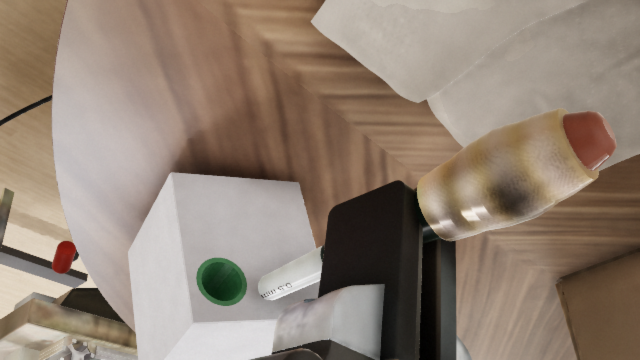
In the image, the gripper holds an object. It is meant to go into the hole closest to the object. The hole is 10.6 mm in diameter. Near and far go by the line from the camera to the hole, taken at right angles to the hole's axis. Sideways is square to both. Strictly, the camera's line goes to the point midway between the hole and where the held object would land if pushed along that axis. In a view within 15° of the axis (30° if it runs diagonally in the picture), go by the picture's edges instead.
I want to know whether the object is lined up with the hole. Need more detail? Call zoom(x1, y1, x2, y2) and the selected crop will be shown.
zoom(180, 160, 380, 360)
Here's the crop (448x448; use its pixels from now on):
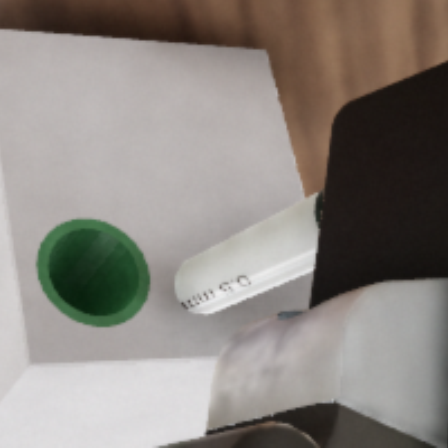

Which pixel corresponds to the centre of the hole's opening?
(94, 271)

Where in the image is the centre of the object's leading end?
(188, 291)

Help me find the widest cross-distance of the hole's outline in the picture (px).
96

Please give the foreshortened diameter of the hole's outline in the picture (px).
81

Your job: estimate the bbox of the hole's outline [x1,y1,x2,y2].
[47, 228, 139, 316]

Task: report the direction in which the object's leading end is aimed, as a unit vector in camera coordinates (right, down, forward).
[-0.71, 0.41, 0.57]

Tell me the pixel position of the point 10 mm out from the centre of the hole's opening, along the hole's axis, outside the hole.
(127, 229)

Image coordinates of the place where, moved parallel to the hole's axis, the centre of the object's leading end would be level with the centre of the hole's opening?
(183, 297)

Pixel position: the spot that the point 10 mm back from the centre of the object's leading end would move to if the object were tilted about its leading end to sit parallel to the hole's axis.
(226, 250)

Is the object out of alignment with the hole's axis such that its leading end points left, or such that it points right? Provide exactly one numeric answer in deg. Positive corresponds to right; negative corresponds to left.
-17

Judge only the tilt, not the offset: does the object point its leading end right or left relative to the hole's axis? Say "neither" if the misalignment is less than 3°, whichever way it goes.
left

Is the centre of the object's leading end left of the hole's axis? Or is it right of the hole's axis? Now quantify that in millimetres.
9.5 mm right

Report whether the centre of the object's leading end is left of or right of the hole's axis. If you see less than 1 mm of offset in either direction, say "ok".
right

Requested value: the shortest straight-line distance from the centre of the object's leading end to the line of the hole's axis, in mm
10.7
